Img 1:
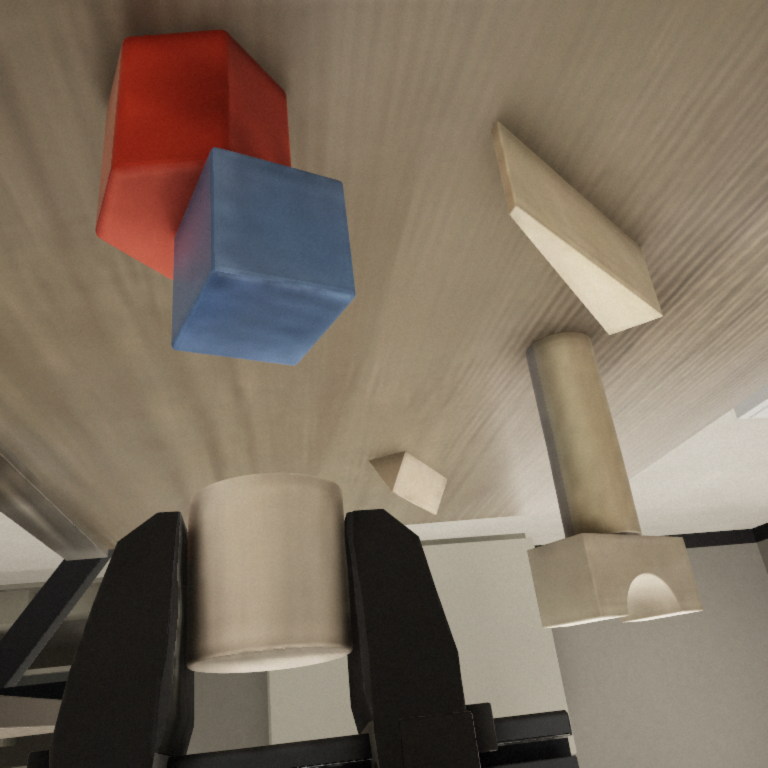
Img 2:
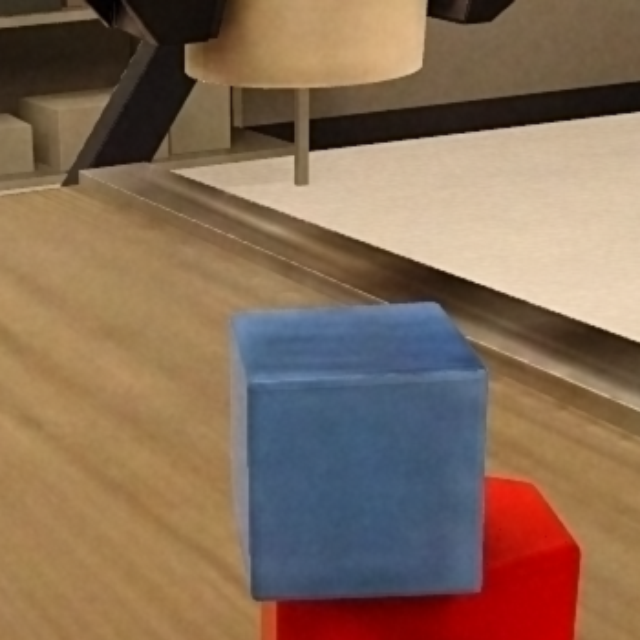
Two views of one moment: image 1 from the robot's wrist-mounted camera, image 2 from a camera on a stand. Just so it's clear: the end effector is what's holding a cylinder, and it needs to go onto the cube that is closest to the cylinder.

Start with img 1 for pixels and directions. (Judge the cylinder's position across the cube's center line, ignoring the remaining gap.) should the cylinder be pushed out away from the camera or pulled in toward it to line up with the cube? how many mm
pulled in toward the camera, 13.0 mm

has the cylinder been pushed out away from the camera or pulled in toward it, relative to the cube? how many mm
pushed out away from the camera, 13.0 mm

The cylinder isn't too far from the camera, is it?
Yes, it is.

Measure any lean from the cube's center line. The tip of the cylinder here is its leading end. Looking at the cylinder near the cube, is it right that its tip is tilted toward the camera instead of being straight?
No

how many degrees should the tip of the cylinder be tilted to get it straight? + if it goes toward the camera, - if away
+3°

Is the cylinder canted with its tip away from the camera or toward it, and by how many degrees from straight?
Tip away from the camera, 3°
